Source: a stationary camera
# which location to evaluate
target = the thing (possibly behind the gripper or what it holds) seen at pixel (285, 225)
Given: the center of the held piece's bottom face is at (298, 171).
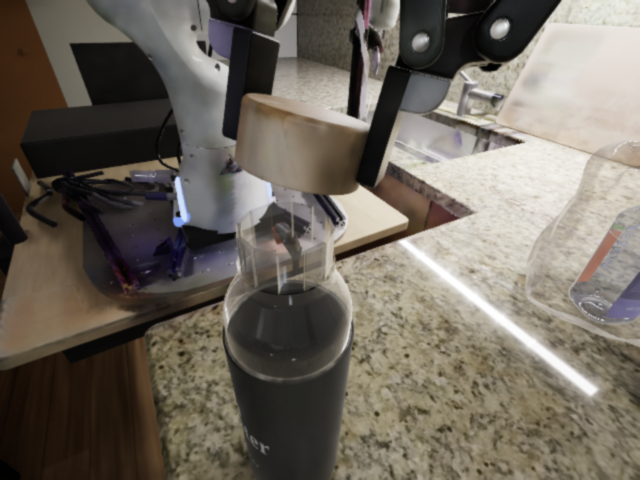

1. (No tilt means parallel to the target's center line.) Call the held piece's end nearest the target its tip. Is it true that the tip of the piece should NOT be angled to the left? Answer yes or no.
yes
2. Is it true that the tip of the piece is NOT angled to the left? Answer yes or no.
no
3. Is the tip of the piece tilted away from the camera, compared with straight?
No
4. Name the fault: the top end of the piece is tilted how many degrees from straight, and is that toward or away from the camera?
8 degrees away from the camera
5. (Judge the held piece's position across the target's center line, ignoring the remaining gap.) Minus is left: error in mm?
5.8 mm
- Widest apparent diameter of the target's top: 98 px
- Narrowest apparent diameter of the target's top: 54 px
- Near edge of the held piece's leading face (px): (302, 192)
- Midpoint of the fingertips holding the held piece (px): (301, 163)
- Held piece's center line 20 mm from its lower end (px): (309, 119)
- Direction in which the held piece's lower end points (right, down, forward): [-0.24, 0.86, 0.44]
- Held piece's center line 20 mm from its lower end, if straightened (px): (297, 119)
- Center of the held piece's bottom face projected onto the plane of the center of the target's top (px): (298, 225)
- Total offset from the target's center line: 5.8 mm
